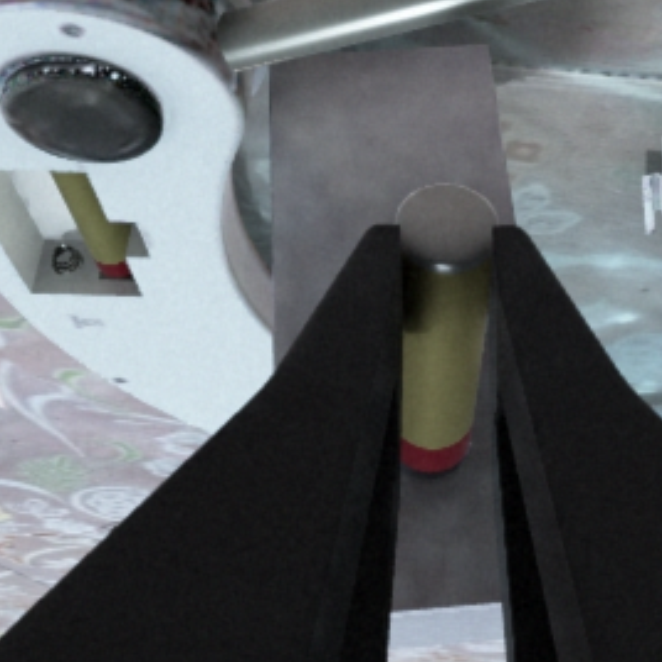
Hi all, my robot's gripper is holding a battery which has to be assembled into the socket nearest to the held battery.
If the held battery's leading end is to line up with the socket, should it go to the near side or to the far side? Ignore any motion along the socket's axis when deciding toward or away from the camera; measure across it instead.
far side

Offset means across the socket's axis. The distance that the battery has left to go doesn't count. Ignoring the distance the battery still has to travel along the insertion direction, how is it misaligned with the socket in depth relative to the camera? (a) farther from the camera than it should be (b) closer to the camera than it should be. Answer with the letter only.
b

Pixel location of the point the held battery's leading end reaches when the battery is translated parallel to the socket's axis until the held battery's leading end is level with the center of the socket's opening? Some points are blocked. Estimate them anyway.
(428, 451)

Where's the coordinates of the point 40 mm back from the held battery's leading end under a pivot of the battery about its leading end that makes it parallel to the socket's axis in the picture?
(441, 301)

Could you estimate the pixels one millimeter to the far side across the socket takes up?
7.8

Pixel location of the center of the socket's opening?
(426, 433)

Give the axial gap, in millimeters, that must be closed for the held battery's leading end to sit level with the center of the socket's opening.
4 mm

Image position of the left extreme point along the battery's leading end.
(391, 436)

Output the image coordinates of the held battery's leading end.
(429, 440)

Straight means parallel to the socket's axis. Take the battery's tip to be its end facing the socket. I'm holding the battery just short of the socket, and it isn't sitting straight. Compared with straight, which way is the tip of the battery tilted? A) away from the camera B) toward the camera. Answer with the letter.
B

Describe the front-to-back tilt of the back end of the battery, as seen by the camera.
Leaning away from the camera

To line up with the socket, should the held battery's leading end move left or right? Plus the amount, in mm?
0 mm

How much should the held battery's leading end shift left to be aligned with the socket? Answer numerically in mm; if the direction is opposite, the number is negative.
0

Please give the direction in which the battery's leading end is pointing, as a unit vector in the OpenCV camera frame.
[-0.03, 0.72, 0.69]
